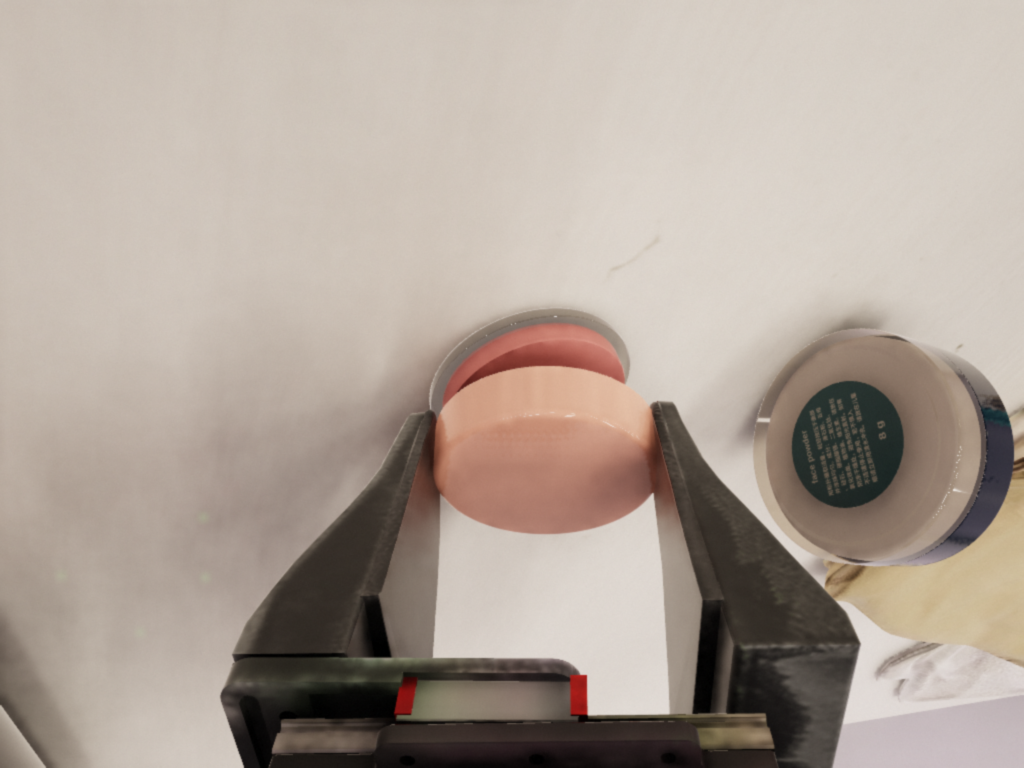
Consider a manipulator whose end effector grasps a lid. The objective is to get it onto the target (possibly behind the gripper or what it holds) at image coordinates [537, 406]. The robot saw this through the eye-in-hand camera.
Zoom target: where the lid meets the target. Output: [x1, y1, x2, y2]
[350, 240, 730, 620]
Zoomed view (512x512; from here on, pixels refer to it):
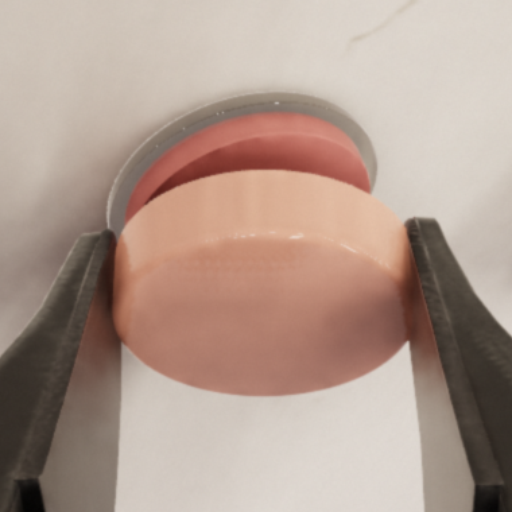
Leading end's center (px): (263, 264)
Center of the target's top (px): (253, 223)
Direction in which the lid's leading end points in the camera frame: [0.01, -0.78, 0.63]
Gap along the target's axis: 1.0 cm
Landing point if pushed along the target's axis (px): (249, 225)
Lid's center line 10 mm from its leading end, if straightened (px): (278, 306)
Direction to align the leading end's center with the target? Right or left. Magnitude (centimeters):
0.1 cm right
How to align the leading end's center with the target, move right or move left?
Right
